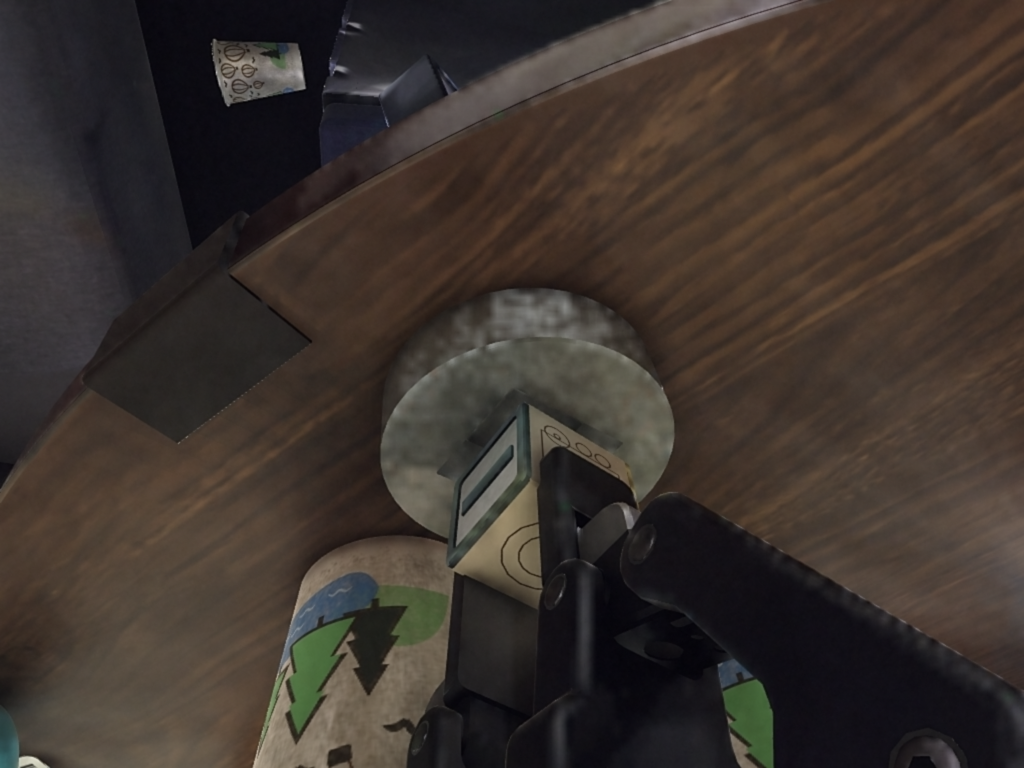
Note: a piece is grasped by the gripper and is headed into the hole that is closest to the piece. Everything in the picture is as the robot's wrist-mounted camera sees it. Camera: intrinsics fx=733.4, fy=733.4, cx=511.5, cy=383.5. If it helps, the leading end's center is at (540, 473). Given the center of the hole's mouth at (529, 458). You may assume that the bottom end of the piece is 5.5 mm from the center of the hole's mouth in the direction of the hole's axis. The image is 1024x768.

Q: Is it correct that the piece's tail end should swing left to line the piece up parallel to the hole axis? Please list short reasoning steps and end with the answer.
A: Leading end at (540, 473)
10 mm back along its center line: (542, 499)
If it were straight, that would be at (546, 504)
The difference has a component of 3.3 px left
At about 4.34 px/mm, that's 3.3 / 4.34 = 0.8 mm
Its tail end leans asin(0.8 / 10) = 5° that way, so its leading end points right
=> no

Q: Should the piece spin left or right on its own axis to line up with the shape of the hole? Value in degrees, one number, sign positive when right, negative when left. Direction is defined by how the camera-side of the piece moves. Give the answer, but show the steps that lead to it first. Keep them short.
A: Across its leading end, its midline runs from (487, 442) to (591, 502)
Matched to the hole, that would run from (487, 441) to (591, 503)
So it's rolled about 1° left
=> 1

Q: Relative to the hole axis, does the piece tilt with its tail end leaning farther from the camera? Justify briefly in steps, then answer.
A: Leading end at (540, 473)
10 mm back along its center line: (542, 499)
If it were straight, that would be at (546, 504)
The difference has a component of 5.4 px closer to the camera
At about 2.86 px/mm, that's 5.4 / 2.86 = 1.9 mm
Its tail end leans asin(1.9 / 10) = 11° that way, so its leading end points farther from the camera
=> no
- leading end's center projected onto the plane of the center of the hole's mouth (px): (537, 456)
